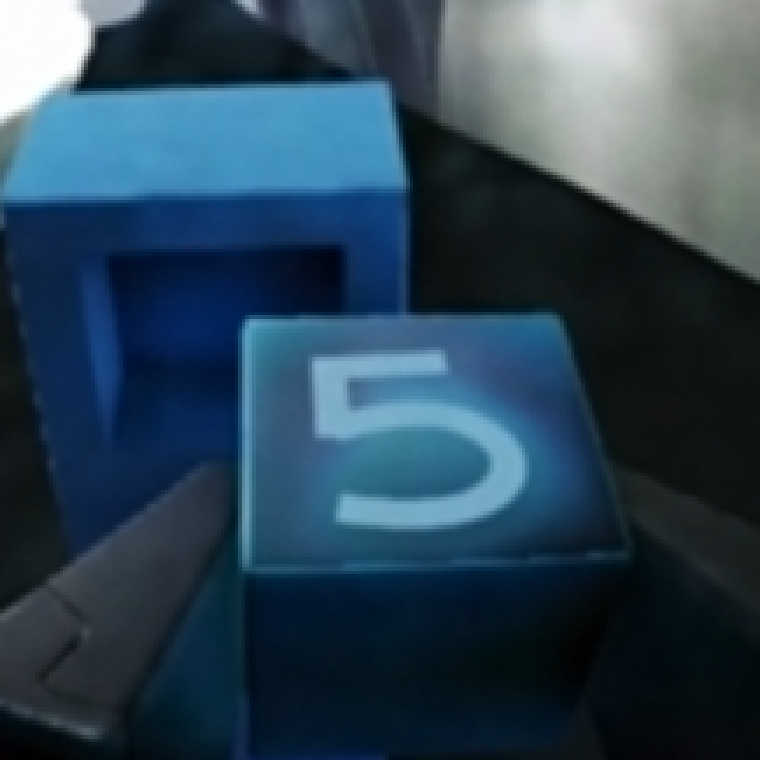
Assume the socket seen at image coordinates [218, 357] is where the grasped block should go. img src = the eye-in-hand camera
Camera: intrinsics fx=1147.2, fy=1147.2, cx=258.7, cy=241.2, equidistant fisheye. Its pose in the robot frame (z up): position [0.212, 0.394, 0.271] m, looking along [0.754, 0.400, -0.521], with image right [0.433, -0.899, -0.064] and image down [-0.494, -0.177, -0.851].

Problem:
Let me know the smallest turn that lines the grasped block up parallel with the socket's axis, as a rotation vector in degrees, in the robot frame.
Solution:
[-2, 3, -1]
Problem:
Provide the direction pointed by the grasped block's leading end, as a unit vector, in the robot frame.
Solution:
[0.90, 0.44, 0.07]
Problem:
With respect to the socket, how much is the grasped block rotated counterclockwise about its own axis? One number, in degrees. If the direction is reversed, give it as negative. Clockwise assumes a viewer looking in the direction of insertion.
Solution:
-2
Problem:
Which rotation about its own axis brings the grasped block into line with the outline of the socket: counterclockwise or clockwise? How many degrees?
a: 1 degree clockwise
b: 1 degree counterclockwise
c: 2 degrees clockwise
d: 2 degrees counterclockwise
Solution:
d
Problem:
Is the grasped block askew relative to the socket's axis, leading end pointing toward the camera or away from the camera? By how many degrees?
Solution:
toward, 4 degrees
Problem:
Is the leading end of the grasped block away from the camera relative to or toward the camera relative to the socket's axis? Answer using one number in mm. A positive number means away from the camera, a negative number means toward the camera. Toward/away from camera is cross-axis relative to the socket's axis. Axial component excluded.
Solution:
-11.0
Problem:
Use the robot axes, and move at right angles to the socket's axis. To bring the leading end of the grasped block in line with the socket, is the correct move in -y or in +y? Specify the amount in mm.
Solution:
+y, 18.1 mm
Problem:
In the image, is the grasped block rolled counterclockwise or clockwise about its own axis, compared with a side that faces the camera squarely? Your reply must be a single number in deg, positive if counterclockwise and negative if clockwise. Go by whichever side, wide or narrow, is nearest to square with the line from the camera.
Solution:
-10
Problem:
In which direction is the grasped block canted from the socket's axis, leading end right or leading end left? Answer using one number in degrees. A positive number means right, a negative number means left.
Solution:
-1
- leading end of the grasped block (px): (393,427)
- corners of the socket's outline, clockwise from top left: (74,252), (346,244), (347,449), (107,454)
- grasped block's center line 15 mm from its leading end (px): (408,540)
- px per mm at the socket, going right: 7.9
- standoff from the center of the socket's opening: 26.7 mm
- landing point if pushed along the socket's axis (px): (376,282)
